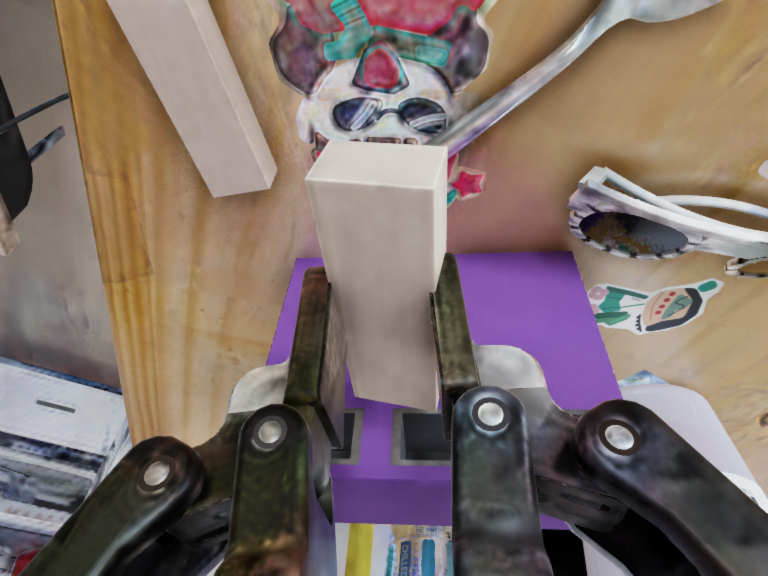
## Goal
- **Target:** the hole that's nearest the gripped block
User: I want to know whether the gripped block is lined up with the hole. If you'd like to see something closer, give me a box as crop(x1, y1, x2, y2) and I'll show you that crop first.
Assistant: crop(210, 60, 640, 490)
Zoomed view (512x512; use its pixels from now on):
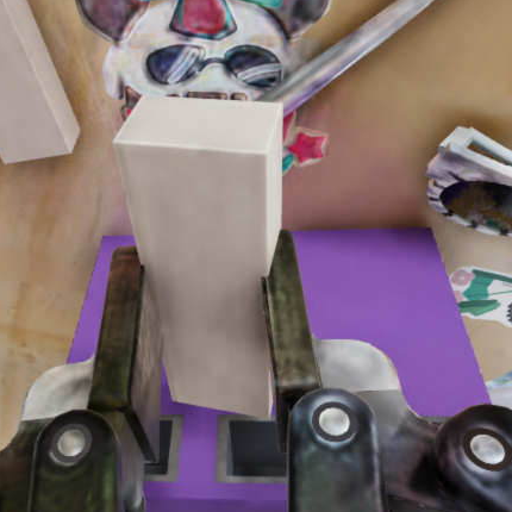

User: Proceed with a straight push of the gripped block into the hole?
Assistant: Not yet. Turn the gripped block 11.4 degrees counterclockwise, as seen from its tail end. Shift the gripped block 12 mm right and 3 mm toward the camera. Then slide it straight in.

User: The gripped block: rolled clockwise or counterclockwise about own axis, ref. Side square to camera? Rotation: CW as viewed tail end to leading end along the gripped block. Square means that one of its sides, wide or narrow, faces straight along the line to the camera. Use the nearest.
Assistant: Clockwise

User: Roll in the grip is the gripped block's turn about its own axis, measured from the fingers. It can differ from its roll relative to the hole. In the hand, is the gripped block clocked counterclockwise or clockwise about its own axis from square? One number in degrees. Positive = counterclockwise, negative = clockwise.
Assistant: -15.5

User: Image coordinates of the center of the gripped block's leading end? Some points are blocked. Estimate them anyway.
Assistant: (226, 385)

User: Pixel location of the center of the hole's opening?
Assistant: (274, 447)

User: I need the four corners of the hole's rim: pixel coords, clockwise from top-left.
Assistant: (228, 420), (320, 421), (326, 477), (225, 475)

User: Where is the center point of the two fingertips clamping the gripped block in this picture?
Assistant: (206, 268)

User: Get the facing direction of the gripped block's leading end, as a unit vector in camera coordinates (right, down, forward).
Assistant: [0.08, 0.70, 0.71]

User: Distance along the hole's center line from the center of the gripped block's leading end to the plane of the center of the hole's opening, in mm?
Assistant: 26 mm

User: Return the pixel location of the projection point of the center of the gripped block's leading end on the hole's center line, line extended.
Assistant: (274, 394)

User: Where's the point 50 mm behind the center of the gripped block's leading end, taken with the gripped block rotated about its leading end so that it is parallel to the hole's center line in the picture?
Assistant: (210, 234)
